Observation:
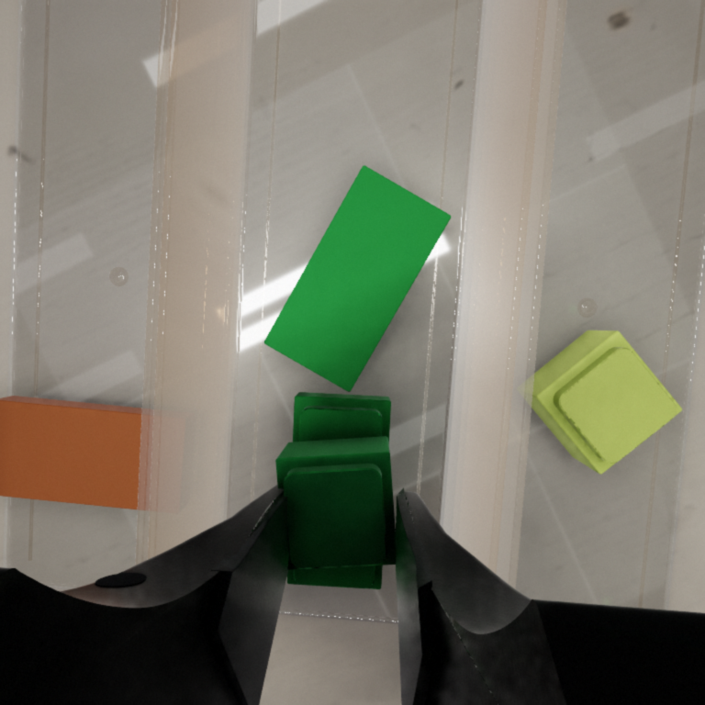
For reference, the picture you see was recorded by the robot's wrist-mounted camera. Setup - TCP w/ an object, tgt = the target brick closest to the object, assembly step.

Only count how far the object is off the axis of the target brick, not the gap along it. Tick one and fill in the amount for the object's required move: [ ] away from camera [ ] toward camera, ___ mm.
Away from camera, 4.3 mm

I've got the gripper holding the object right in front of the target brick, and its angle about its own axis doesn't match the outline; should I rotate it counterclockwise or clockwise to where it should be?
Rotate it 7° clockwise.

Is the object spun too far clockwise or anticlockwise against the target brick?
anticlockwise

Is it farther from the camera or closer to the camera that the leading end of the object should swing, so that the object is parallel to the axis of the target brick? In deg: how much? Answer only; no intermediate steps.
0°

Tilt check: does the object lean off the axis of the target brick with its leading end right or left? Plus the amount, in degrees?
1° right

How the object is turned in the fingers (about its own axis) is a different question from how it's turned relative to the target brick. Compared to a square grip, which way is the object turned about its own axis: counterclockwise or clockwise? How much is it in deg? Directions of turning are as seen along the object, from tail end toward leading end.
6° counterclockwise

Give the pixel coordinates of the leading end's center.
[341, 488]

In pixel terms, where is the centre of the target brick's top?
[337, 499]

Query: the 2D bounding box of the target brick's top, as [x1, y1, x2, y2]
[292, 406, 383, 590]

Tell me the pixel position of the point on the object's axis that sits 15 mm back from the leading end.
[337, 506]

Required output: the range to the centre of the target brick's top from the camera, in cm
15.8 cm

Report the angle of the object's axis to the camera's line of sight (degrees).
20

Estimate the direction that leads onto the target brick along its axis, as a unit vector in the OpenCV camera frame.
[0.02, -0.06, 1.00]

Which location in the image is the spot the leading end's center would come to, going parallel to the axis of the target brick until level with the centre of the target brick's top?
[341, 486]

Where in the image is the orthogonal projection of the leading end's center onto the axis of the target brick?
[337, 501]

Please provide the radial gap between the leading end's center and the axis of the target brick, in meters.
0.0043
